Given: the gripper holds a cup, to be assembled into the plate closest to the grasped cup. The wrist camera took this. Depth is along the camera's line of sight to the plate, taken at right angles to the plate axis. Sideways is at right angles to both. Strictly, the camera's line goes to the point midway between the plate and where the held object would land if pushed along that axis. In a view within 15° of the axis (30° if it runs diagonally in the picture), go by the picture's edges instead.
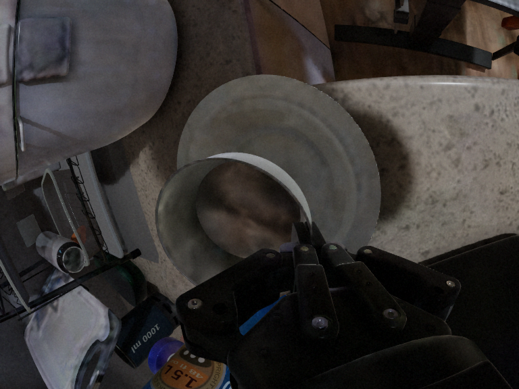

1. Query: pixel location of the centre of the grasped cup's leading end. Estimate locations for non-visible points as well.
(245, 213)
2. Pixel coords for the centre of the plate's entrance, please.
(261, 193)
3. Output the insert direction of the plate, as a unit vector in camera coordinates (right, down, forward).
[0.45, -0.35, 0.82]
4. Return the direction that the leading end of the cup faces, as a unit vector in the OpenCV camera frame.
[0.24, -0.37, 0.90]
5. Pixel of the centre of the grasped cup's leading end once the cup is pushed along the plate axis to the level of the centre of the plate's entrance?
(275, 188)
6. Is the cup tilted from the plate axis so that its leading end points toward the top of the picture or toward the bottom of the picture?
Up
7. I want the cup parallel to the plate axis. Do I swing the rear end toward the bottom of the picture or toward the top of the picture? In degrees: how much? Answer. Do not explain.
Up, 8°
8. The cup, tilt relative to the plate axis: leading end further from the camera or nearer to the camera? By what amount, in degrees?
Further, 10°
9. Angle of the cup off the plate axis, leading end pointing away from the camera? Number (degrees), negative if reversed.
+10
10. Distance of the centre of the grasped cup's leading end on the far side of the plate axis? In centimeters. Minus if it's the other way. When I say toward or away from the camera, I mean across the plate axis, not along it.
-1.8
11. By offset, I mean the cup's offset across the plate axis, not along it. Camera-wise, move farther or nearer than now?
Farther
